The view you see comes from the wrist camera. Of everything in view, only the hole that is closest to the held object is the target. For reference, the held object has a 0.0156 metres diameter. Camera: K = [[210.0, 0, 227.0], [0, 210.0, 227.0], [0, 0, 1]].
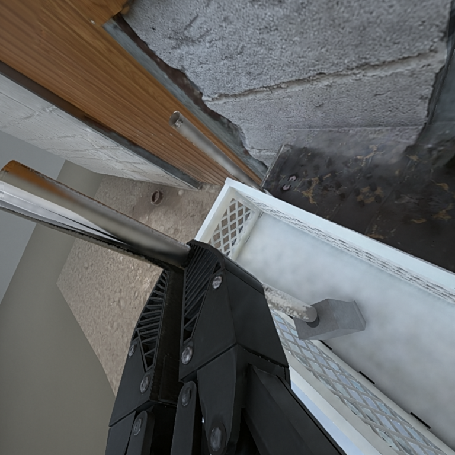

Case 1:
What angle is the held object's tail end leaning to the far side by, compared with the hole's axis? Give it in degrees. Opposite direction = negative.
-12

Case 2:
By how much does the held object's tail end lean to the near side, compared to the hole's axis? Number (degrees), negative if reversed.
12

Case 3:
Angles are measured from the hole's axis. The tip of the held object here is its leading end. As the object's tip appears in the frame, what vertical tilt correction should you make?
Tip tilted up

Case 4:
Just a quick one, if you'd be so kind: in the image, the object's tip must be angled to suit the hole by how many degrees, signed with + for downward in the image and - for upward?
-7°

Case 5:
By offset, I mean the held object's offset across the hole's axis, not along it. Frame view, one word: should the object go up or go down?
down

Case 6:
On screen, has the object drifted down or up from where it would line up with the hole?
Up

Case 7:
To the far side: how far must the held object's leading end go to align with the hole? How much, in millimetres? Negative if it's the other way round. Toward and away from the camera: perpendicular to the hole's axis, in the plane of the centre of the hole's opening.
4.0

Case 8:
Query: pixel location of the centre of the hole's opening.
(312, 318)

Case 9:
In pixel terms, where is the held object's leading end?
(309, 313)

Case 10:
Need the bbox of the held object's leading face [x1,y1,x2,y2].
[301, 305, 316, 322]

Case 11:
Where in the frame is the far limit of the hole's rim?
(305, 318)

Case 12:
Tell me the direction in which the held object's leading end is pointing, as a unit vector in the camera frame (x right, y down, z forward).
[0.65, 0.43, 0.63]

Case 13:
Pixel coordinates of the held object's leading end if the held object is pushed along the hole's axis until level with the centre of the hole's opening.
(315, 314)
